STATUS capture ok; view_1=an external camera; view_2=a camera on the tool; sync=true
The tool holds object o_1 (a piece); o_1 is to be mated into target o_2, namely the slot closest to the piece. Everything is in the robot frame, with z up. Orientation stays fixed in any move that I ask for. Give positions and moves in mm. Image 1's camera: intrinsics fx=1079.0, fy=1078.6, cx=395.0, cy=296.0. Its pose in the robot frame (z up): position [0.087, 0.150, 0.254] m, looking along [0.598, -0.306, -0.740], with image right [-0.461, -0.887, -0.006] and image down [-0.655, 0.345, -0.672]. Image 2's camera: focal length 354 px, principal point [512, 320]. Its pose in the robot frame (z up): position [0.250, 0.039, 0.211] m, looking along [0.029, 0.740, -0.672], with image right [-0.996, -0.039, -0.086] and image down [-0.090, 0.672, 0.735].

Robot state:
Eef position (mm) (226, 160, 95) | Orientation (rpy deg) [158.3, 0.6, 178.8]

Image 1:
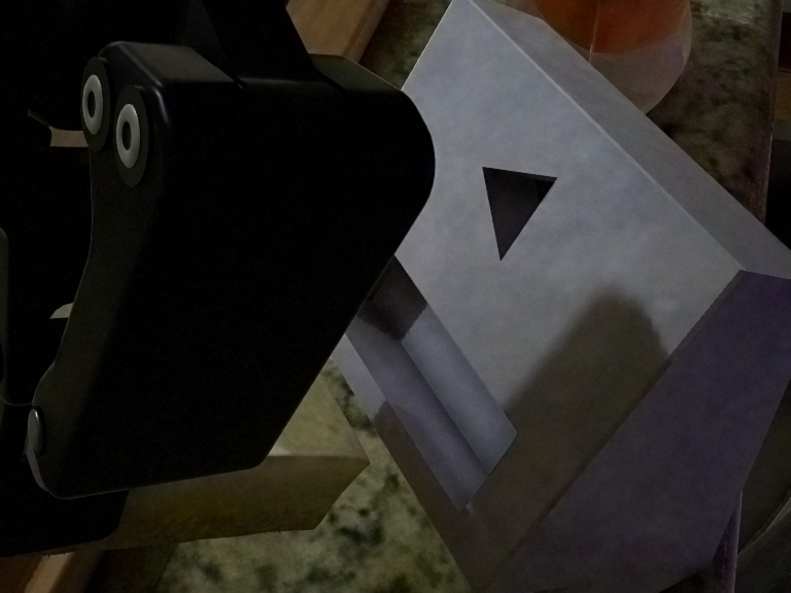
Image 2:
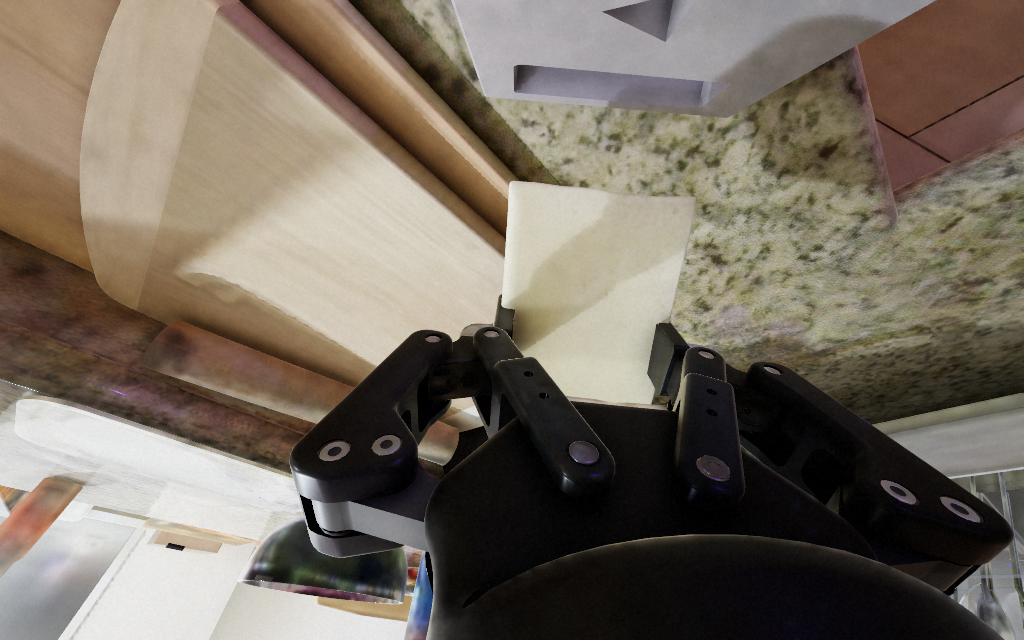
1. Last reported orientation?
[158.3, 0.6, 178.8]
